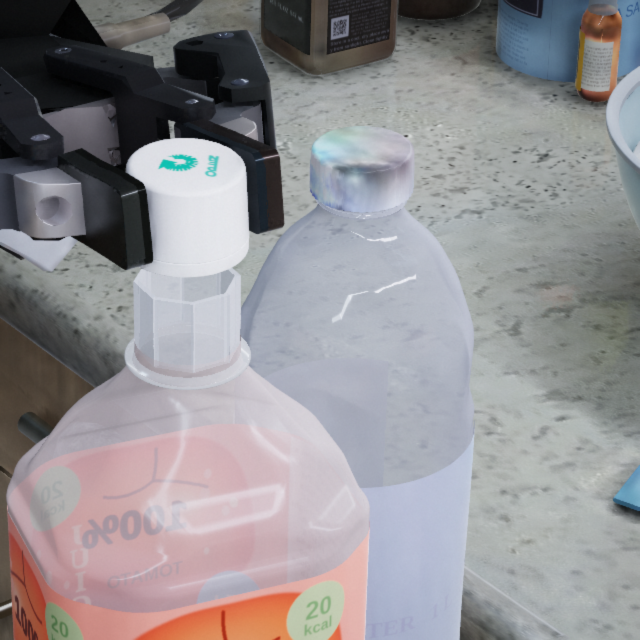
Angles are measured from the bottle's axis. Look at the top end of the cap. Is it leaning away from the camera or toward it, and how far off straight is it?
Toward the camera, 2.1 degrees
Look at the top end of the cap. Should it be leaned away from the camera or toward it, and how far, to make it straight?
Away from the camera, 2.1 degrees
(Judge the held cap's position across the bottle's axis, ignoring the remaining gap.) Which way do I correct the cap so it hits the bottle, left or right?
right
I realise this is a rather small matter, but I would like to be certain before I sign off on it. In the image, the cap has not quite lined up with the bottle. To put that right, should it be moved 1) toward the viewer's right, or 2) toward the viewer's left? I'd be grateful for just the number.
1
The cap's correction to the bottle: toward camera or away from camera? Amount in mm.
Toward camera, 2 mm.
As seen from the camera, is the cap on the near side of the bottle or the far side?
far
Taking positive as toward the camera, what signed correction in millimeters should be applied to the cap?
+2 mm
